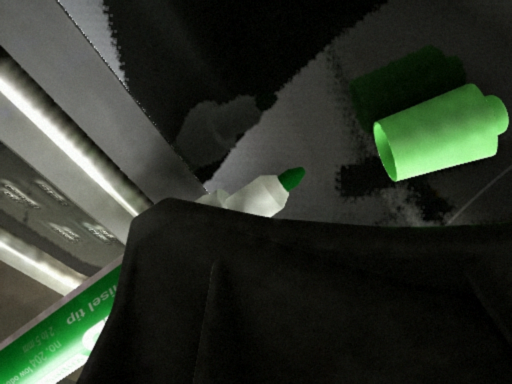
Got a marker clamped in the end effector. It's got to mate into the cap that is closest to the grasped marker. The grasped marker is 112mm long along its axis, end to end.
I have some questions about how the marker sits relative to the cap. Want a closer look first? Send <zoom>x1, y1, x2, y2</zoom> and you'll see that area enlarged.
<zoom>200, 0, 500, 300</zoom>
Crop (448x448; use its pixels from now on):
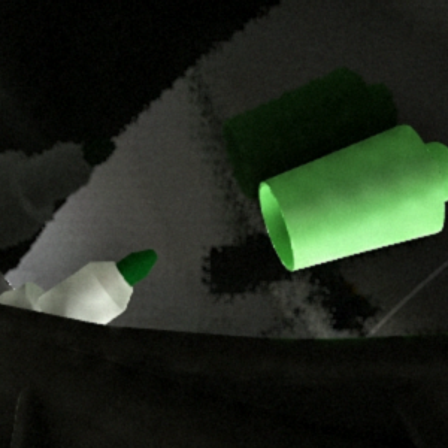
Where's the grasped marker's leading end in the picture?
(155, 252)
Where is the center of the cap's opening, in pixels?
(276, 226)
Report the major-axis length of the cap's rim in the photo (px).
85
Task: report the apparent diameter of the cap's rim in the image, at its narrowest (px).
19
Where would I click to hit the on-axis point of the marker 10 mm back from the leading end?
(102, 289)
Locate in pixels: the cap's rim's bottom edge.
(289, 267)
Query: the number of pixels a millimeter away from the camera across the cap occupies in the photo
1.3
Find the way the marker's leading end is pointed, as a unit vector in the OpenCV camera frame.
[0.80, -0.57, -0.18]
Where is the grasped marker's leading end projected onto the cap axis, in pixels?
(158, 266)
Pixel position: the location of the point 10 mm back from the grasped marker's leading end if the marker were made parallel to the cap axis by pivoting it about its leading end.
(93, 274)
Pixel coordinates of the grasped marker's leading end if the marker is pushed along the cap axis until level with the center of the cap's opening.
(285, 208)
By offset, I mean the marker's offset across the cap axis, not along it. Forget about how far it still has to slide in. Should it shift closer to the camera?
No
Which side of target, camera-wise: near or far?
Near.
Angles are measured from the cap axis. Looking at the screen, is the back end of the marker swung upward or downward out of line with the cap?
downward
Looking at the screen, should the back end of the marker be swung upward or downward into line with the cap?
upward
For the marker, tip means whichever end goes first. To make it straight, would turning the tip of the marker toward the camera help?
No
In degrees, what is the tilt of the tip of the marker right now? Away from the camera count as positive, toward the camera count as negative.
-4.9°
